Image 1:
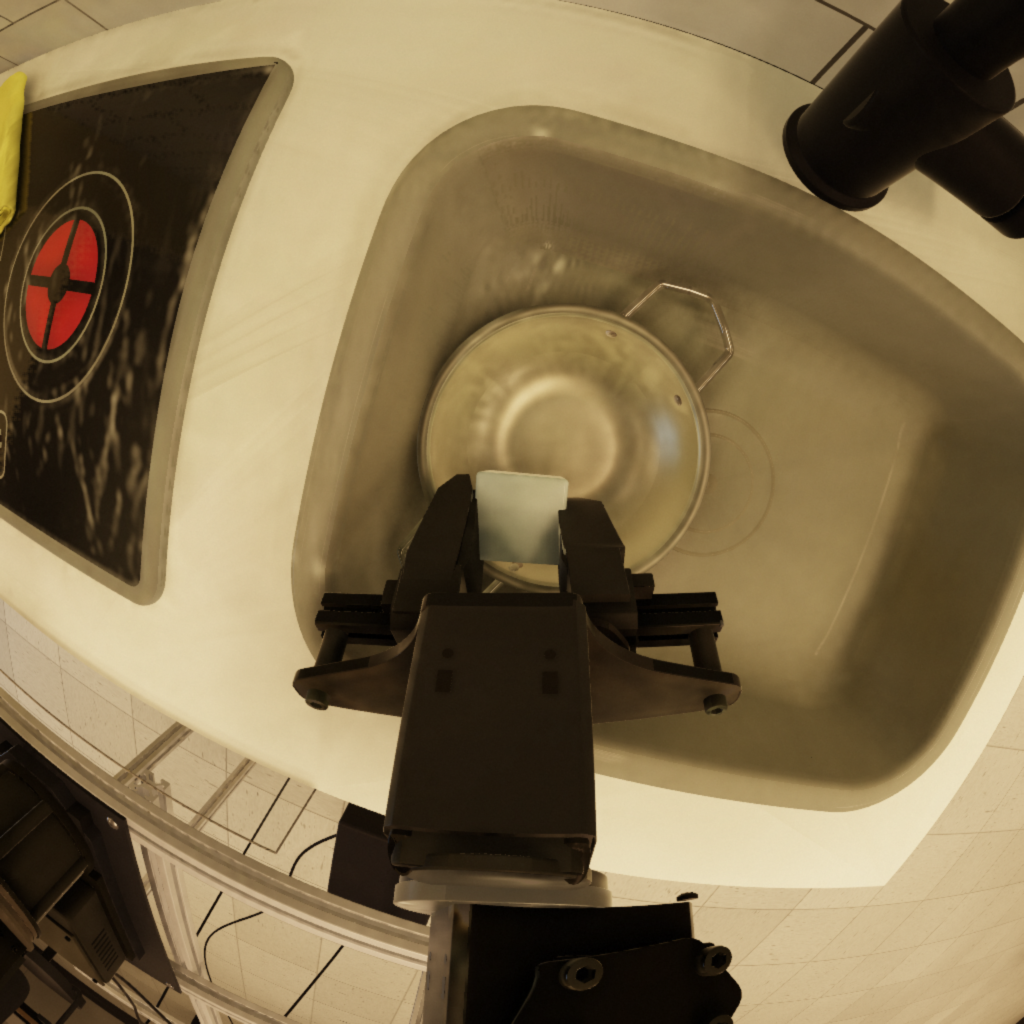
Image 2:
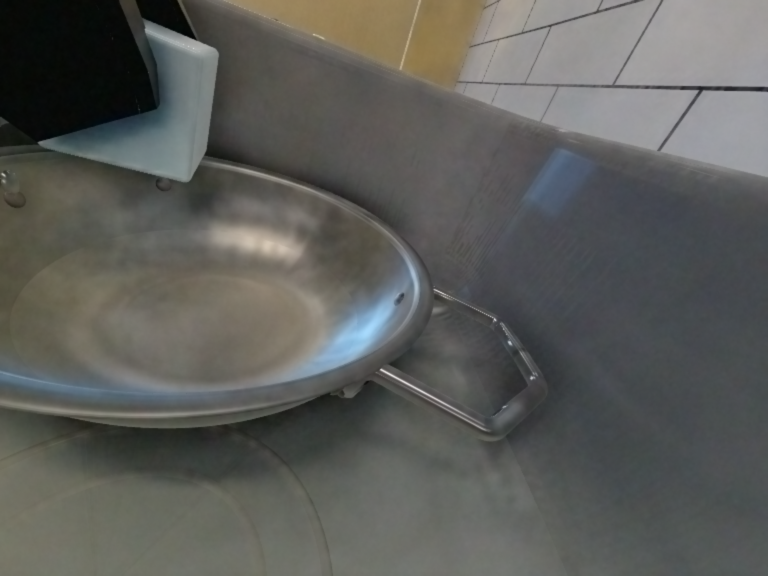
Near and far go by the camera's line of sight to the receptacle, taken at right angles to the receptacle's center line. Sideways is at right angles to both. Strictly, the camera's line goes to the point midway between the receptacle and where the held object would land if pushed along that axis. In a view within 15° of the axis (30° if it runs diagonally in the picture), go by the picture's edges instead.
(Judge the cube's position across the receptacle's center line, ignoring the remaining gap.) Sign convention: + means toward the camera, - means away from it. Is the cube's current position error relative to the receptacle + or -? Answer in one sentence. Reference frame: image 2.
The error is -.
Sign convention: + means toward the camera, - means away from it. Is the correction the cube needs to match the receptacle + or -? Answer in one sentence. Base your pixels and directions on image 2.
The correction is +.
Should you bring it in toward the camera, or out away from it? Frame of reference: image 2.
In toward the camera
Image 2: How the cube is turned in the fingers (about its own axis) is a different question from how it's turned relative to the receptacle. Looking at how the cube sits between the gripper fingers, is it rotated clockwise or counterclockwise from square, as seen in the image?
Clockwise
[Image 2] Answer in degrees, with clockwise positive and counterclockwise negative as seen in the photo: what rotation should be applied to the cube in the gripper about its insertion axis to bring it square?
-4.6°
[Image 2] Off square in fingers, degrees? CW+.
+4.6°
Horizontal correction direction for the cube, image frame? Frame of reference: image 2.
right
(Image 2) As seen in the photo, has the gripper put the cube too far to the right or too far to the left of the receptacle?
It has put it too far to the left.
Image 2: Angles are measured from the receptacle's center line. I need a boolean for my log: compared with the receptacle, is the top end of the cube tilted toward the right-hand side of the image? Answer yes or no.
yes
